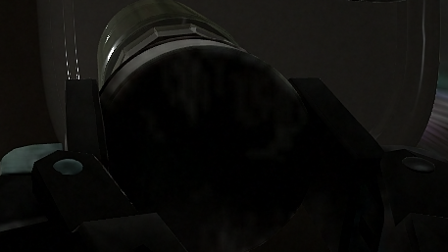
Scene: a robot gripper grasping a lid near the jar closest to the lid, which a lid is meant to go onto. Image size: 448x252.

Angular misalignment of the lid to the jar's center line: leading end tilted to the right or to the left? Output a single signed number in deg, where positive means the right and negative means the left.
-3
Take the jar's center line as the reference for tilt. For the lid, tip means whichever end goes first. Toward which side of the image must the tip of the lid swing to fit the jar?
Right
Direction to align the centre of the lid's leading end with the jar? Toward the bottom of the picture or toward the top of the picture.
up
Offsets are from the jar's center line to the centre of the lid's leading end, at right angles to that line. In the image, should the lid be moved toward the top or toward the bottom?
Top
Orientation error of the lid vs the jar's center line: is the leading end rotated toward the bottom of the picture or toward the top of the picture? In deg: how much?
2° down
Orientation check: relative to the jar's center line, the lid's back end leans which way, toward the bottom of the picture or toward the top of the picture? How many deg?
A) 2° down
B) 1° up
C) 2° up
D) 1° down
C
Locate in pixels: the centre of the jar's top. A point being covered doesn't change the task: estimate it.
(182, 101)
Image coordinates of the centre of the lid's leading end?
(190, 139)
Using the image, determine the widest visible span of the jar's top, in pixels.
150
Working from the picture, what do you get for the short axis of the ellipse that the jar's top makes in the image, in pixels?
143
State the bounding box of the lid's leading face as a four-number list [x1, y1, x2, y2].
[87, 36, 295, 239]
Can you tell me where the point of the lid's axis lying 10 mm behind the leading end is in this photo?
(200, 150)
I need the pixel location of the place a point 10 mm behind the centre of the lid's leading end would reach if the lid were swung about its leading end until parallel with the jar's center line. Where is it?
(197, 152)
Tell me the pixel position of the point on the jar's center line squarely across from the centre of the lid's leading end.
(198, 128)
